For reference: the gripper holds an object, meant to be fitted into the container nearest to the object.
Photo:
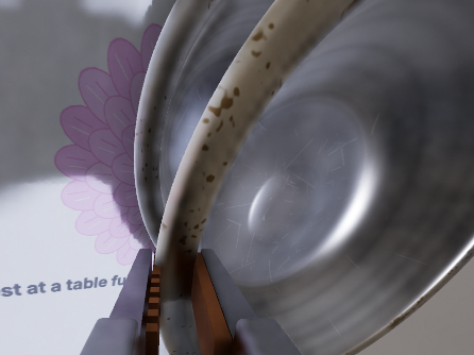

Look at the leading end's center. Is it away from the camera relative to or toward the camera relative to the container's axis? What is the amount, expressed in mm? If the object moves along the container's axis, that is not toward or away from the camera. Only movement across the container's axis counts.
Toward, 1 mm
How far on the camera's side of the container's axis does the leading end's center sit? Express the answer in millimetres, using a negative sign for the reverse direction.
1
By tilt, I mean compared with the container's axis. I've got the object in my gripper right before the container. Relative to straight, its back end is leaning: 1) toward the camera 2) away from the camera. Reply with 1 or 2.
1
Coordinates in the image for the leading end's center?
(283, 209)
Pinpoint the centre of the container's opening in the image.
(284, 160)
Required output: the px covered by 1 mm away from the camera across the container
1.1
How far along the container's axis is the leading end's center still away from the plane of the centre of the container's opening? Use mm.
15 mm
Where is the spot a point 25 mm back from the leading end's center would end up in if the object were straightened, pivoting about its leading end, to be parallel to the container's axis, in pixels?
(323, 226)
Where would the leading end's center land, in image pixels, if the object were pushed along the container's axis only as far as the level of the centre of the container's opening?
(263, 201)
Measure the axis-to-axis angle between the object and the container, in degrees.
7 deg
